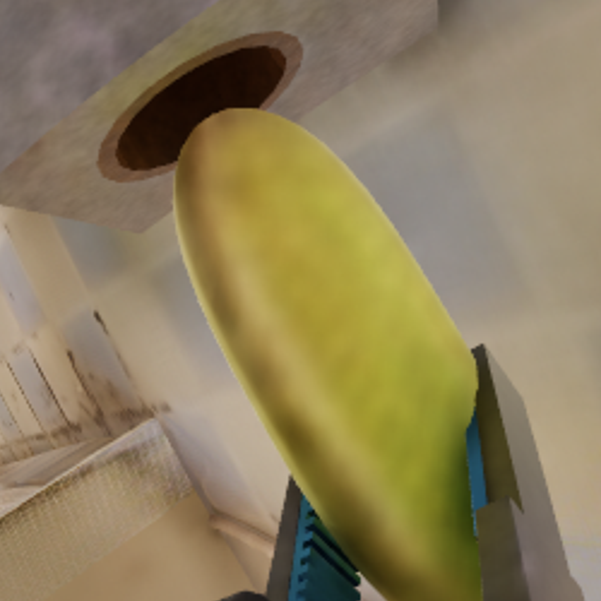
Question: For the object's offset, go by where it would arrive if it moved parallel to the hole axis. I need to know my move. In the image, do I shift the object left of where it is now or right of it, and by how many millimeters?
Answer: Left of it, 1 mm
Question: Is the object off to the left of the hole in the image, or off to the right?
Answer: It's off to the right.
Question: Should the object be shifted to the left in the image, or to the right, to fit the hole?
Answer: It should be shifted to the left.
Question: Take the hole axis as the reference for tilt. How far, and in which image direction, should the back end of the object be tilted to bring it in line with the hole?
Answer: 4° to the right
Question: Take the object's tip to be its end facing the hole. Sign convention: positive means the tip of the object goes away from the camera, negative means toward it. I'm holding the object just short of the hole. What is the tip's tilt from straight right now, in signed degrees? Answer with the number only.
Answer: 5
